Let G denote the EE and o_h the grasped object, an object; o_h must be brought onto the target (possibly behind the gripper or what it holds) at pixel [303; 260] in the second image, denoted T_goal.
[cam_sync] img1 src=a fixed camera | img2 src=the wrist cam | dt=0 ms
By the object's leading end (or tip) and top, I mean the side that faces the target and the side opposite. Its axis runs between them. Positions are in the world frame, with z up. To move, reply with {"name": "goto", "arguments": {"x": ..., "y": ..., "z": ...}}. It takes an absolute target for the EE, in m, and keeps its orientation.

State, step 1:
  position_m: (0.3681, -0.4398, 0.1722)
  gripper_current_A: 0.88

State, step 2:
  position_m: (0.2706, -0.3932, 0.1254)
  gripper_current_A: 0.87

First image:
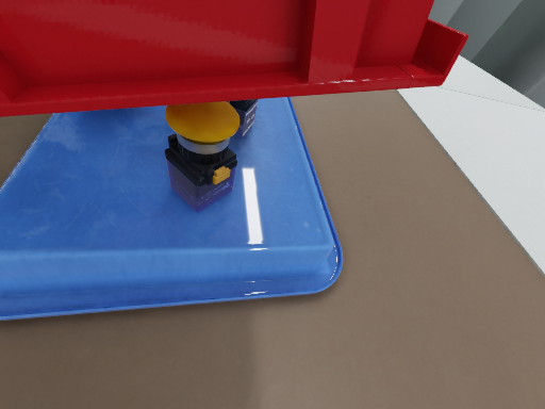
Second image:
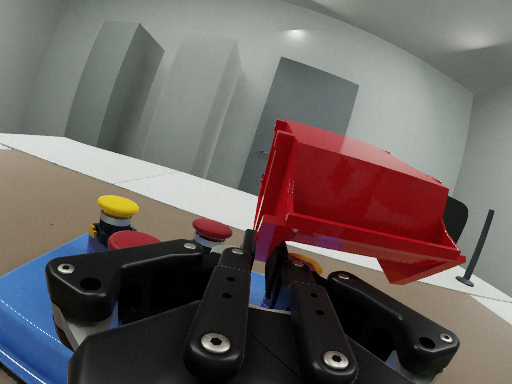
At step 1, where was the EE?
(0.3681, -0.4398, 0.1722)

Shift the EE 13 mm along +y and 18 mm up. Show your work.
Now at (0.2706, -0.3932, 0.1254)
Move by (0.0000, 0.0130, 0.0180)
x: 0.2706 + 0.0000 = 0.2706
y: -0.3932 + 0.0130 = -0.3802
z: 0.1254 + 0.0180 = 0.1434
Answer: {"name": "goto", "arguments": {"x": 0.2706, "y": -0.3802, "z": 0.1434}}
